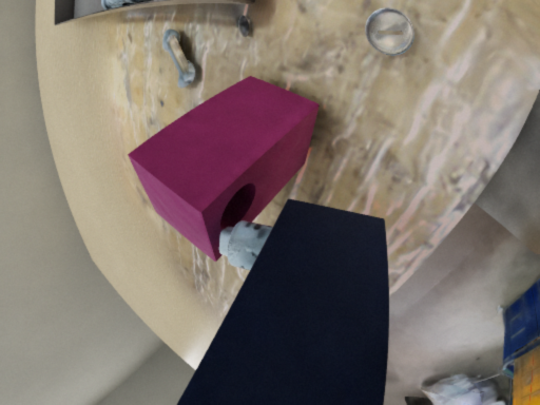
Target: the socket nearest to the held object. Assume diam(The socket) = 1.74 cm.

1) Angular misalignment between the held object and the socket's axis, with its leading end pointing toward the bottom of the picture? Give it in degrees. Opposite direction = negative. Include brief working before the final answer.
Leading end at [223, 239]
10 mm back along its center line: [254, 247]
If it were straight, that would be at [249, 258]
The difference has a component of 12.3 px toward the top of the picture
At about 3.4 px/mm, that's 12.3 / 3.4 = 3.6 mm
Its back end leans asin(3.6 / 10) = 21° that way, so its leading end points toward the bottom of the picture
Final answer: 21
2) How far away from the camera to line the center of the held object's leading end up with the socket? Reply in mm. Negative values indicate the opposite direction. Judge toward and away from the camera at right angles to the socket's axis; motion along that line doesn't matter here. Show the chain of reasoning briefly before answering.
Leading end at [223, 239], socket at [238, 207]
Gap along the axis ≈ 2.6 mm
Pushed straight in, it lands at [217, 234]
Its miss has a component of 2.0 px nearer to the camera
Scale that way ≈ 1.21 px/mm
Offset = 2.0 / 1.21 = 1.7 mm
Final answer: 1.7
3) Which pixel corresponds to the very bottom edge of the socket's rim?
[222, 230]
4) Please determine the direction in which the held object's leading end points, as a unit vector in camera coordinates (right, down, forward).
[-0.96, -0.18, 0.23]
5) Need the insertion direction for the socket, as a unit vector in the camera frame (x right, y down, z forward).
[-0.81, -0.51, 0.28]
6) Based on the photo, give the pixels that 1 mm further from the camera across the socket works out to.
1.2
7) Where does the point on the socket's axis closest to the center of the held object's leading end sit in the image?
[245, 211]
